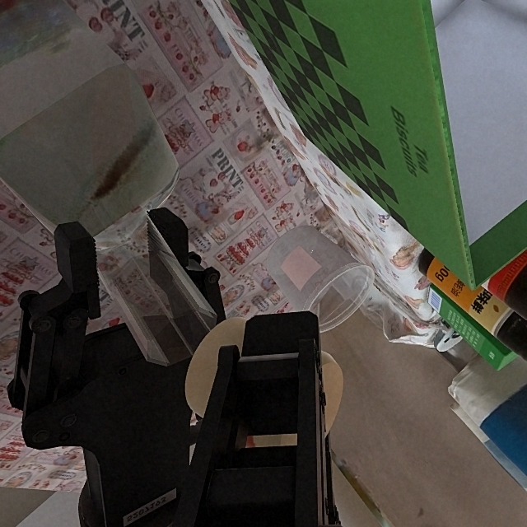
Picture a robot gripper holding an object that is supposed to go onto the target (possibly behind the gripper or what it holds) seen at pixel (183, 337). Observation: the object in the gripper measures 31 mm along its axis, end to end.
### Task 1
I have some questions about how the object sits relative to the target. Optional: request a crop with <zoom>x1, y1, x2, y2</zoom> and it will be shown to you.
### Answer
<zoom>110, 230, 330, 450</zoom>
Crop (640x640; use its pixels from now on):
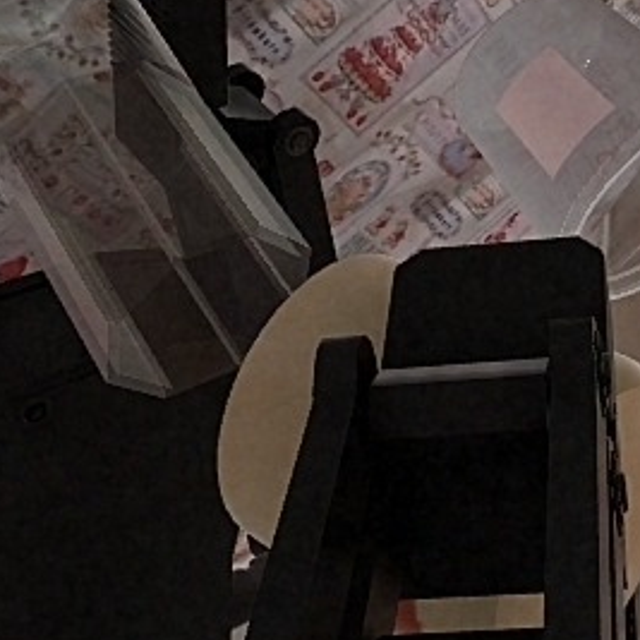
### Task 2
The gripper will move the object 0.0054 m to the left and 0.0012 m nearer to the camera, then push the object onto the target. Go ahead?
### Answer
Not yet. Tilt the object's rear end 21 degrees to the left and 10 degrees further from the camera, pivoting on its leading end. Then make that move, and push it straight on.
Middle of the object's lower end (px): (331, 397)
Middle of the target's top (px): (211, 314)
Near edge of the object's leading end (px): (269, 318)
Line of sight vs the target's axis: 56 degrees
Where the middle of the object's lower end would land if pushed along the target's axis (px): (258, 290)
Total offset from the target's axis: 0.0055 m
